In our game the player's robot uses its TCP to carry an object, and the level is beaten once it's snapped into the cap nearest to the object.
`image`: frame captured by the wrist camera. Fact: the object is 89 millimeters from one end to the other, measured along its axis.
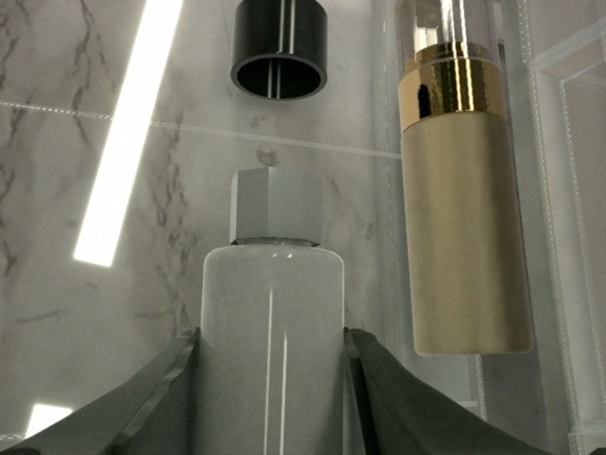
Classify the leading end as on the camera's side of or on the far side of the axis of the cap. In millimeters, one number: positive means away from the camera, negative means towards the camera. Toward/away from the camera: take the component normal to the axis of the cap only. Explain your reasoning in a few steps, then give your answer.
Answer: Leading end at x=276, y=178, cap at x=279, y=79
Gap along the axis ≈ 34.3 mm
Pushed straight in, it lands at x=280, y=55
Its miss has a component of 23.6 px towards the camera
Scale that way ≈ 1.84 px/mm
Offset = 23.6 / 1.84 = 12.8 mm
=> -12.8

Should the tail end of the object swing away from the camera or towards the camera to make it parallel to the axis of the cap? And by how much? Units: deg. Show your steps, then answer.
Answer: If it were straight, the object would be seen about 71° from end-on
It's seen about 75° from end-on
Its tail end leans 75 - 71 = 4° away from the camera, so its leading end points towards the camera
=> Towards, 4 deg
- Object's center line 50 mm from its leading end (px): x=271, y=384
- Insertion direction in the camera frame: [0.02, -0.97, 0.24]
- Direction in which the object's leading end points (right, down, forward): [0.02, -0.98, 0.17]
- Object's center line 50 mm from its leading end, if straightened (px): x=269, y=385
